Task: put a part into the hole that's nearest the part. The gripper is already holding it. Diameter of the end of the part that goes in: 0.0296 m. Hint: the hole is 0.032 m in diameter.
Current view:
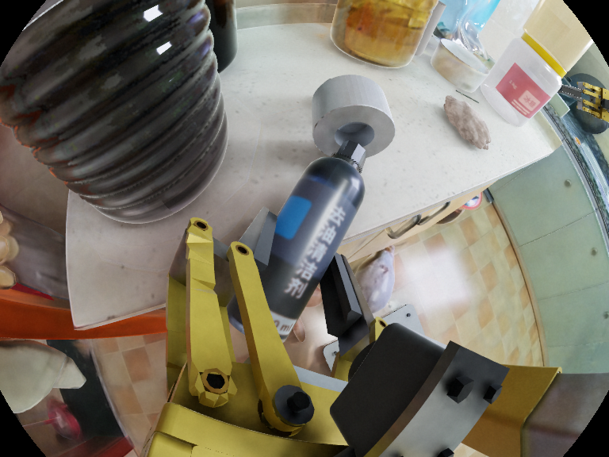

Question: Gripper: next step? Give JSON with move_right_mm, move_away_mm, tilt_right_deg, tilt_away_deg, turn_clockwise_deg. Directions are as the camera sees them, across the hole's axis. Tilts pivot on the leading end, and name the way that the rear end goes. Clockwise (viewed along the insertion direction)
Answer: {"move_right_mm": 1.9, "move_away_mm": -9.1, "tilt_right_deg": 32, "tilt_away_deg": -1, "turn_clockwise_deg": 0}
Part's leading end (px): (354, 148)
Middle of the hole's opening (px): (354, 136)
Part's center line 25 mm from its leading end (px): (340, 173)
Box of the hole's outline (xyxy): [334, 121, 374, 148]
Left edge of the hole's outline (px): (334, 139)
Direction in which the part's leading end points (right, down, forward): [0.49, -0.86, 0.14]
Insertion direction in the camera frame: [-0.01, -0.94, 0.34]
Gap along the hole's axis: 0.006 m
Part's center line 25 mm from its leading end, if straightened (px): (358, 174)
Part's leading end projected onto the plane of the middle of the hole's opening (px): (353, 143)
